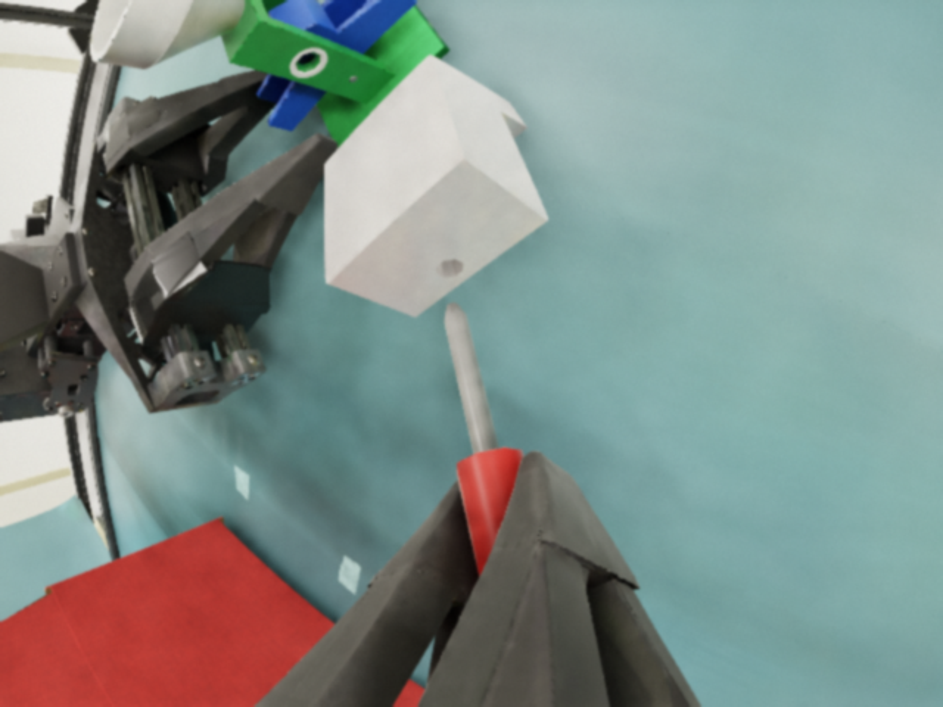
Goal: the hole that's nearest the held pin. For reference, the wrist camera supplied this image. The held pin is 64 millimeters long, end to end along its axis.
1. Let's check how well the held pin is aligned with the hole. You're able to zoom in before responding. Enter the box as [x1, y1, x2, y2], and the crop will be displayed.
[380, 210, 580, 410]
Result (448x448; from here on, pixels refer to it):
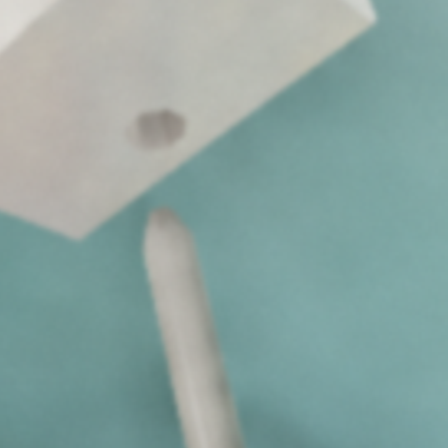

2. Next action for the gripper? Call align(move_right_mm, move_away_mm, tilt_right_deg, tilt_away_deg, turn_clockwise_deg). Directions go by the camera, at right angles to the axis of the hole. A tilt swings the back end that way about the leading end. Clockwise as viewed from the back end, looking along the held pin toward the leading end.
align(1.3, -4.4, -1, 1, 0)

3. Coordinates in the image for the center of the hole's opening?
(155, 131)

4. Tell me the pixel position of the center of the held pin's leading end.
(161, 212)

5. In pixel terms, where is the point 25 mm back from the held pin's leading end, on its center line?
(211, 429)

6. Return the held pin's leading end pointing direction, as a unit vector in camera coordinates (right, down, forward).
[-0.21, -0.85, 0.49]

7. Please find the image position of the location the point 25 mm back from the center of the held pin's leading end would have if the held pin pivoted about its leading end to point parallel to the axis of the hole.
(209, 431)
